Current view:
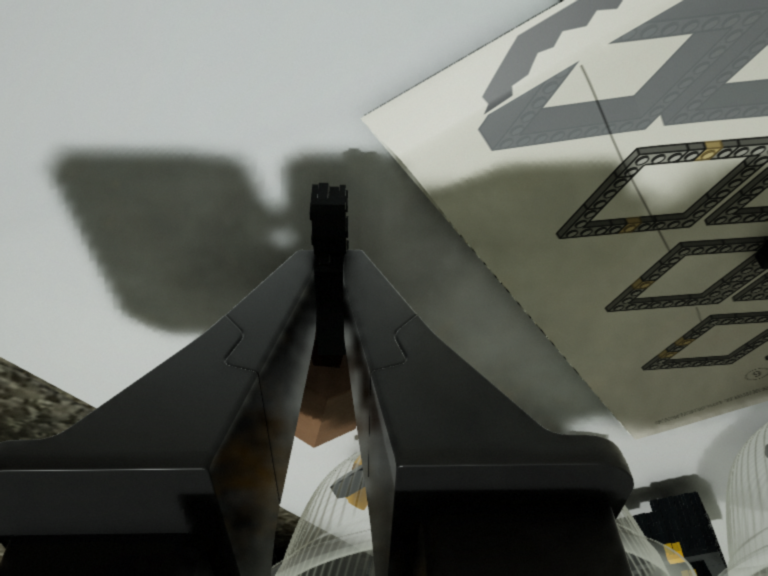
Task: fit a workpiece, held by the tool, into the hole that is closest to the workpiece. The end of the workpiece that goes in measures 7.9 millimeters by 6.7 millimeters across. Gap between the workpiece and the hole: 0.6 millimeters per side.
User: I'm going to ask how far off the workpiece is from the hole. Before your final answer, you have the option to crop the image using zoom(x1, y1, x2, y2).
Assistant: zoom(260, 240, 420, 400)
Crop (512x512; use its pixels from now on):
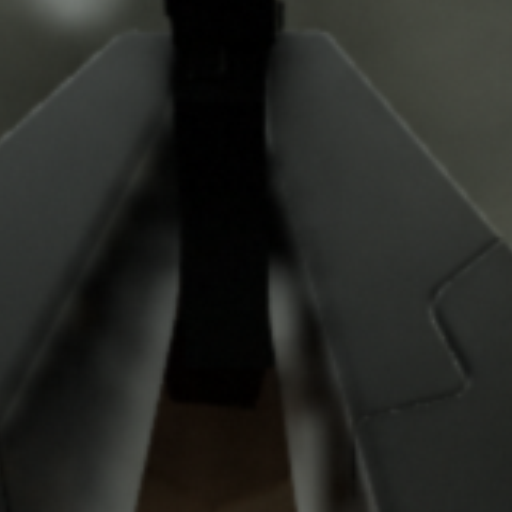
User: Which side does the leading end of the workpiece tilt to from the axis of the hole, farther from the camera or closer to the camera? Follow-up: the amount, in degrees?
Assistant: closer, 3°
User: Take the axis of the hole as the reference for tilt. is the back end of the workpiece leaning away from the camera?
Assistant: yes
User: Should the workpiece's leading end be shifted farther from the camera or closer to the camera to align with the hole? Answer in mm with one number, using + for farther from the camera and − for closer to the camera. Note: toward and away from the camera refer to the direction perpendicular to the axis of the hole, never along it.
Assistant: 1.7
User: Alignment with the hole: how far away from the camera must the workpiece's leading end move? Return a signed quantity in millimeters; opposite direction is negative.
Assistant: 1.7
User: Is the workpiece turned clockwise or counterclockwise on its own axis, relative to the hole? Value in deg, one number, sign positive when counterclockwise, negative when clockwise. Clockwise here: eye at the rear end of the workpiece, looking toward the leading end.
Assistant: -1
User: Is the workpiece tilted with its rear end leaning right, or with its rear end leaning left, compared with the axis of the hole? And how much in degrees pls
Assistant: left, 11°
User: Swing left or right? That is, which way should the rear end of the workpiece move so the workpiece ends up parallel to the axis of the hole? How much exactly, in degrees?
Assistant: right, 11°
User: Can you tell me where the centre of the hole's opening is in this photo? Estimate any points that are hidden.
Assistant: (221, 364)
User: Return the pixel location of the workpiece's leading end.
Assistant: (234, 335)
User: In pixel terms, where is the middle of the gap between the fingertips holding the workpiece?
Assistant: (237, 70)
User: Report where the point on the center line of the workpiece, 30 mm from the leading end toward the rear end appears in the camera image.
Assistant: (222, 45)
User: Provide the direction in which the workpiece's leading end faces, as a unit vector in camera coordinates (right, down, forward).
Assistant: [-0.03, 0.70, 0.71]
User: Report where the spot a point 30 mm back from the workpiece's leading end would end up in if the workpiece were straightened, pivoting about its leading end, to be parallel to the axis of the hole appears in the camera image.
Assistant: (303, 76)
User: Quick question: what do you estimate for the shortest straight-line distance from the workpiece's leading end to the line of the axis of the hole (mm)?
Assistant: 1.7 mm
